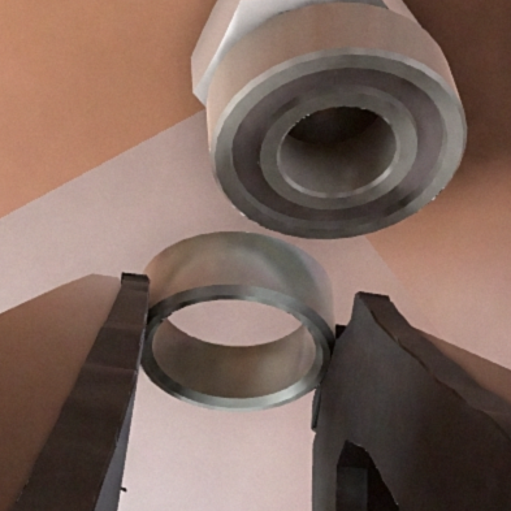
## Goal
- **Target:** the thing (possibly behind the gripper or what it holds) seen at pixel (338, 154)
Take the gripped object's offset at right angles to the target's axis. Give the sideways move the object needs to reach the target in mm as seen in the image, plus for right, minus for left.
+10 mm

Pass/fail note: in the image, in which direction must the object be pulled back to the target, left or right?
Right

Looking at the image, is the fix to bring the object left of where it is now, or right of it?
The fix is to bring it right.

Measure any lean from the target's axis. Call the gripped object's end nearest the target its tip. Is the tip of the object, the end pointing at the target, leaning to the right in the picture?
Yes

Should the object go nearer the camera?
Yes

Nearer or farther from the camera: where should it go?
nearer
